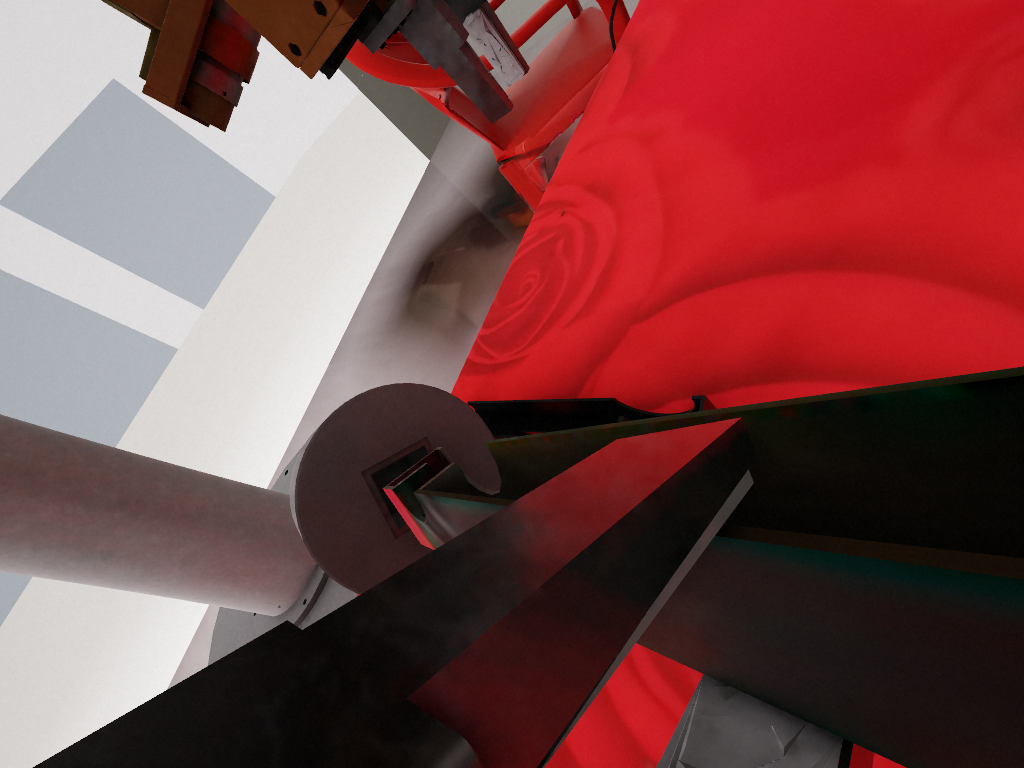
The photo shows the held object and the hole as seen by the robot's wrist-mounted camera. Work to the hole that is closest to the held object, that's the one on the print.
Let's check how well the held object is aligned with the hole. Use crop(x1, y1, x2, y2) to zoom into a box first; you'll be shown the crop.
crop(310, 360, 550, 600)
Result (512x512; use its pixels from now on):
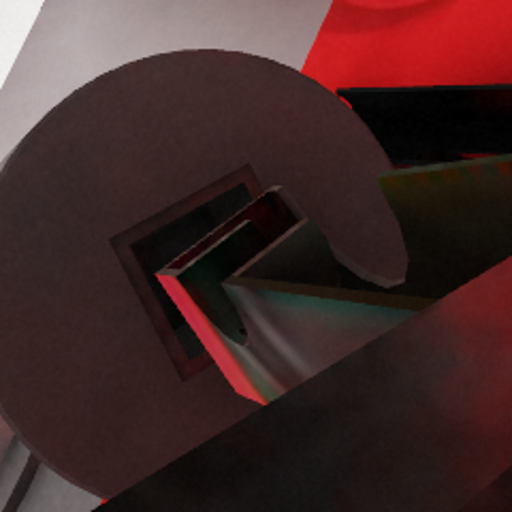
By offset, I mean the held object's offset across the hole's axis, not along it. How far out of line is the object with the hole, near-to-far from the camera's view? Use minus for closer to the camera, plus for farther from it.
-2 mm
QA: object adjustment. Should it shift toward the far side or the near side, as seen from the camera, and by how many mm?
Far side, 2 mm
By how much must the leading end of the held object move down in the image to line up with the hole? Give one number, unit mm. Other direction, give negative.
-3
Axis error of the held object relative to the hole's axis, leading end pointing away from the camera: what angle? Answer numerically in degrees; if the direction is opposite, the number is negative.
-0.8
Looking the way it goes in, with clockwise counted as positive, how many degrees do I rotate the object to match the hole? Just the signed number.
+7.0
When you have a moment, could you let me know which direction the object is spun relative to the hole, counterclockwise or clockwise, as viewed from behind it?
Counterclockwise
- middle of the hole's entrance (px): (217, 268)
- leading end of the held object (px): (254, 286)
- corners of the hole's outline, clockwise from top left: (128, 245), (243, 181), (299, 290), (189, 361)
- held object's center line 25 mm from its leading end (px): (310, 294)
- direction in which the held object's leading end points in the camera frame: [-0.49, 0.17, 0.86]
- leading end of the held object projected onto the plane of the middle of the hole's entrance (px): (207, 281)
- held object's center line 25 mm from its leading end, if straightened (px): (308, 292)
